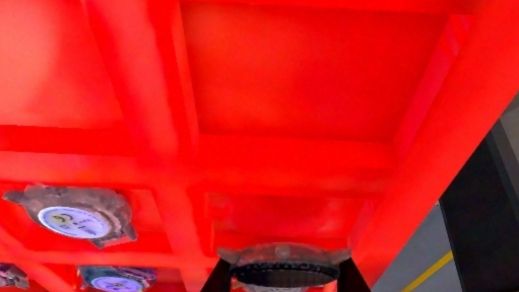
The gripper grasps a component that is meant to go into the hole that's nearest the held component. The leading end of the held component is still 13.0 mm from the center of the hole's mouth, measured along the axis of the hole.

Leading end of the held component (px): (284, 251)
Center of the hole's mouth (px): (285, 230)
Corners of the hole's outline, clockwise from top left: (198, 191), (381, 199), (350, 259), (211, 254)
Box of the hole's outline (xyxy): [198, 191, 381, 259]
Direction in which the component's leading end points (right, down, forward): [0.02, -0.92, 0.40]
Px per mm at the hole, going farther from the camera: 1.1
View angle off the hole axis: 62.0°
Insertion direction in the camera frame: [0.01, -0.83, 0.56]
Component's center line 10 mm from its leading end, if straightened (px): (284, 275)
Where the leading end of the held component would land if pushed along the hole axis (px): (284, 223)

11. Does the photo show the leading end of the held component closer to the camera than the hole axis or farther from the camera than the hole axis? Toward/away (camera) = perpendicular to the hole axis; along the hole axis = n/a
Closer

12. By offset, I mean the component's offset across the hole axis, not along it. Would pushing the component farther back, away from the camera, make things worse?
No

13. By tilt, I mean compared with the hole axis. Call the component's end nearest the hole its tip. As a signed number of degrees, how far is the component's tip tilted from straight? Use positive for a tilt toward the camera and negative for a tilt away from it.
+10.3°

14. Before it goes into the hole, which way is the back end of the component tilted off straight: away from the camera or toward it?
The back end is tilted 10.3° away from the camera.

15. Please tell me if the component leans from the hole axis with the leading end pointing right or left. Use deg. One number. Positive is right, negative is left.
0.5
